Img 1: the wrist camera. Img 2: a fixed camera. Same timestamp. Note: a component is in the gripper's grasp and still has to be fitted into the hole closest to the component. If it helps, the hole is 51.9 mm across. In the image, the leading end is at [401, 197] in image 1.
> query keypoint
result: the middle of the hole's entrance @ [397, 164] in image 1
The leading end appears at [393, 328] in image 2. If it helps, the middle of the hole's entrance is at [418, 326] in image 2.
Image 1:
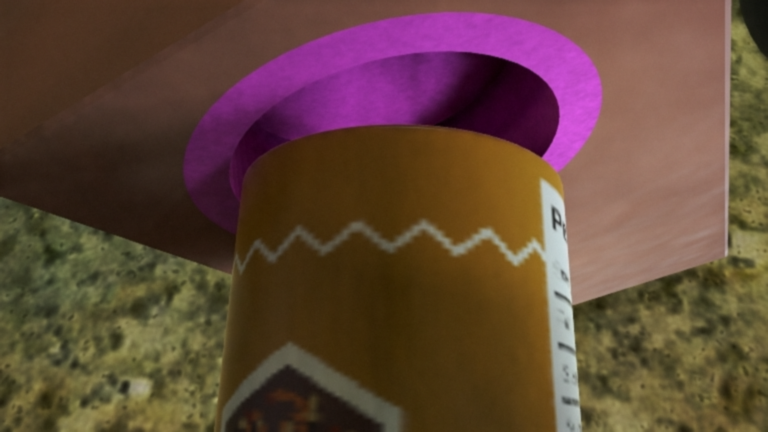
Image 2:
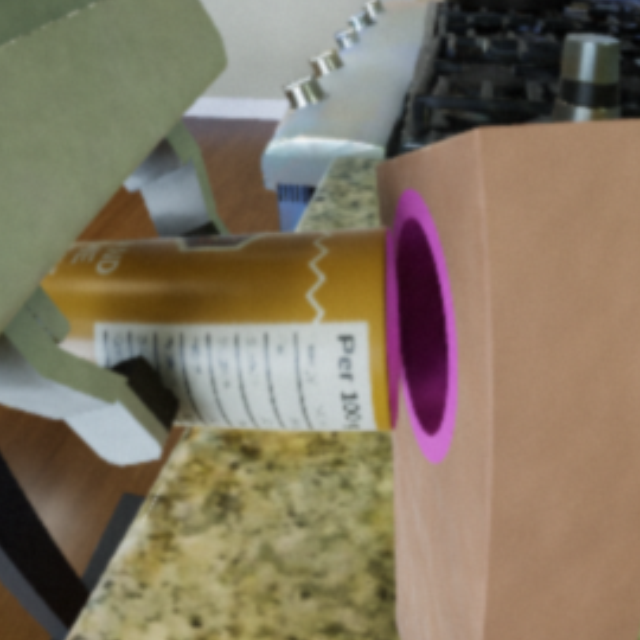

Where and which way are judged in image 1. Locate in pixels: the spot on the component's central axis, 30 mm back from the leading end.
[397, 398]

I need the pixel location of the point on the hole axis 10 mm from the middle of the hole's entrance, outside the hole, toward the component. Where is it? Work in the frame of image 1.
[410, 220]

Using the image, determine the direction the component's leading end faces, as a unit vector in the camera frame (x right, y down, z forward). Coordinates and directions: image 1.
[0.03, -0.94, 0.34]

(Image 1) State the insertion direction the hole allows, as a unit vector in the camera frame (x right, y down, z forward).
[-0.19, -0.88, 0.43]

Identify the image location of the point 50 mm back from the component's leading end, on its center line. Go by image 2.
[193, 331]

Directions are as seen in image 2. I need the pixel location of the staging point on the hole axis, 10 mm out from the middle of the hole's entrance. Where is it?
[376, 331]

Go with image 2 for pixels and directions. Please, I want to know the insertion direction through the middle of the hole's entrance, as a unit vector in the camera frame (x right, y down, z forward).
[1.00, -0.08, 0.01]

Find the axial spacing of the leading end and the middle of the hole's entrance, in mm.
6 mm

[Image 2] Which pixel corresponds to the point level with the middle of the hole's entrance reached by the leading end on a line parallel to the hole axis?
[417, 325]

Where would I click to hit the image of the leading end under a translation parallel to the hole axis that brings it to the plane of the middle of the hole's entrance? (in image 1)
[394, 165]

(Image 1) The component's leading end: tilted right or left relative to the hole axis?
right

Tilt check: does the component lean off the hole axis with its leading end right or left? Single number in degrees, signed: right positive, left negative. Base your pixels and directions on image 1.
+13.3

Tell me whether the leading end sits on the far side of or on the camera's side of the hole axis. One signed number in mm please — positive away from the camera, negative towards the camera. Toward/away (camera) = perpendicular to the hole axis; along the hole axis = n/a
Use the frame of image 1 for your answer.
0

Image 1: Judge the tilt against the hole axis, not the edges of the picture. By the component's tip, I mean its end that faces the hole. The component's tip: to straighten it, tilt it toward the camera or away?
Away, by 4.2°.

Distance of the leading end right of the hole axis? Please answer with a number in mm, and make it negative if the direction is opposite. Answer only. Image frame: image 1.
-1
